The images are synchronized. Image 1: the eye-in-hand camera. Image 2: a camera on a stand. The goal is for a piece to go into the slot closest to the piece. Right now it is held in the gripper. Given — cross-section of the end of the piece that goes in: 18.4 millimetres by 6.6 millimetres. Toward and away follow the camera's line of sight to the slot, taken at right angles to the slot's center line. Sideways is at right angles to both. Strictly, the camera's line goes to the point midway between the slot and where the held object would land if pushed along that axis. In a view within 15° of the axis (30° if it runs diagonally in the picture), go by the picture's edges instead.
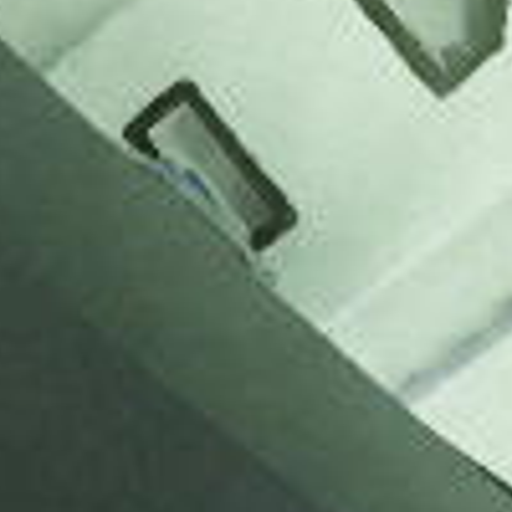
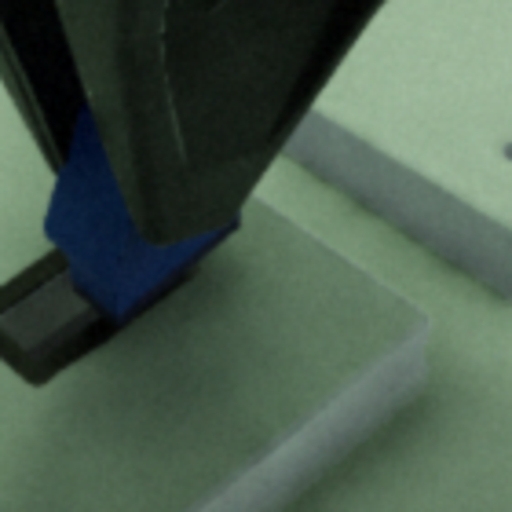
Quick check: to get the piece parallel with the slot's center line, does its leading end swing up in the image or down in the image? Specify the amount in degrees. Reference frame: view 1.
6 degrees up
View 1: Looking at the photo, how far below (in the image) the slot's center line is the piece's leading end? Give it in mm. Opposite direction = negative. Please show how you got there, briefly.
Leading end at [216, 240], slot at [208, 174]
Gap along the axis ≈ 3.3 mm
Pushed straight in, it lands at [222, 236]
Its miss has a component of 60.2 px down in the image
Scale that way ≈ 7.59 px/mm
Offset = 60.2 / 7.59 = 7.9 mm
Answer: 7.9
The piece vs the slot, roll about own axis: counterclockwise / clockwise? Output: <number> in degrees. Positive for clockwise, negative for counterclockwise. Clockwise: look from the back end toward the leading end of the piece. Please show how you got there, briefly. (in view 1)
Across its leading end, its midline runs from [174, 184] to [259, 297]
Matched to the slot, that would run from [175, 183] to [258, 298]
So it's rolled about 1° counterclockwise
Answer: -1
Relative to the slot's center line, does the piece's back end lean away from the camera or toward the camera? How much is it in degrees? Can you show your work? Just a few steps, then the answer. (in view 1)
If it were straight, the piece would be seen about 18° from end-on
It's seen about 20° from end-on
Its back end leans 20 - 18 = 2° away from the camera, so its leading end points toward the camera
Answer: 2 degrees away
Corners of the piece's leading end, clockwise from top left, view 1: [156, 199], [193, 169], [278, 282], [239, 312]
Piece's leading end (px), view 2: [156, 258]
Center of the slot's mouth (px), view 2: [79, 292]
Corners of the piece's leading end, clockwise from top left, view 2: [71, 289], [192, 192], [240, 227], [117, 329]
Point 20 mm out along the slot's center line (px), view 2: [80, 166]
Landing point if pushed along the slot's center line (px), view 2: [155, 277]
